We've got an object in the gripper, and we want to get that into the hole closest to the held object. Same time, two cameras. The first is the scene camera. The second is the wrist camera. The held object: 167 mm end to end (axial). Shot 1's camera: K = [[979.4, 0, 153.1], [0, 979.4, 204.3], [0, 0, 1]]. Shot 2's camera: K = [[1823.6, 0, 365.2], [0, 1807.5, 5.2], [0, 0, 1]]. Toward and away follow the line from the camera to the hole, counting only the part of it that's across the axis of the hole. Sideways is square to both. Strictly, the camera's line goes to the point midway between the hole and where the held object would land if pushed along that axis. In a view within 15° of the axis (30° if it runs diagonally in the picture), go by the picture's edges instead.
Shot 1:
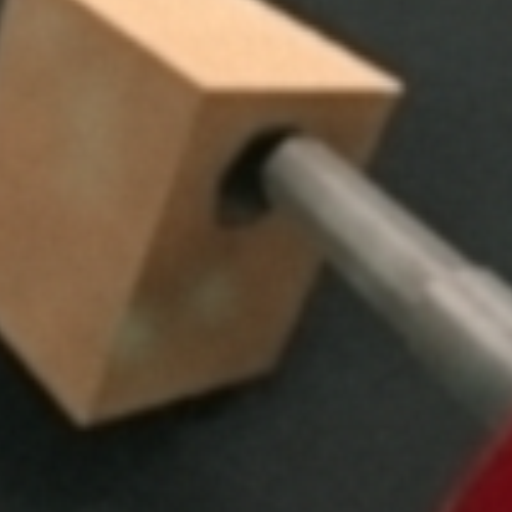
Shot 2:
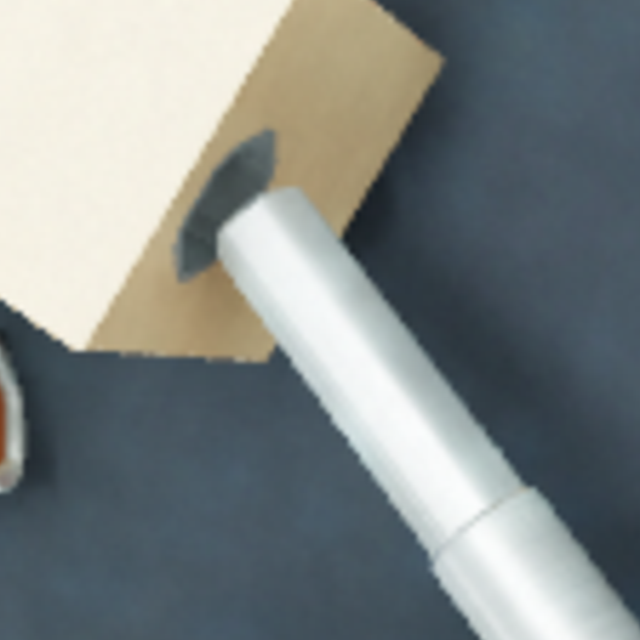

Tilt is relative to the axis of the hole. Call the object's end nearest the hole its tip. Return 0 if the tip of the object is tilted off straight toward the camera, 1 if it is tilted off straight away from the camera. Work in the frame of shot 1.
1
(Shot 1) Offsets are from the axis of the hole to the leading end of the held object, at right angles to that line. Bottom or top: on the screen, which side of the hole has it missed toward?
top
